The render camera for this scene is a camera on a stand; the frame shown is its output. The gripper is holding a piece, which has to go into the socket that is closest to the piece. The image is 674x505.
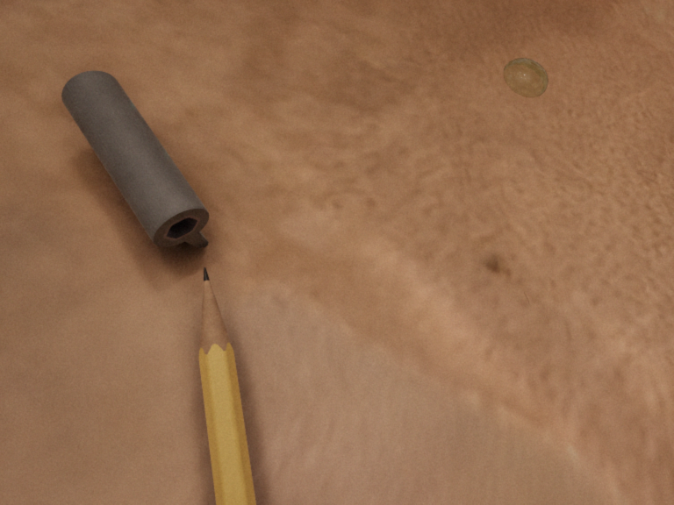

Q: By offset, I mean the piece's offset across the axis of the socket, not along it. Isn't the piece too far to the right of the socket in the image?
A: No
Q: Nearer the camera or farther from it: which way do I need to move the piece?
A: Farther from it.
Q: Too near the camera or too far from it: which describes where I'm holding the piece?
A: Too near the camera.
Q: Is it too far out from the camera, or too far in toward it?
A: Too far in toward the camera, 4.4 mm.
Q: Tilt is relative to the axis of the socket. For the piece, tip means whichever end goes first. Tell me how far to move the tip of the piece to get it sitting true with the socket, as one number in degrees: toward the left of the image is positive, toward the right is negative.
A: 24°
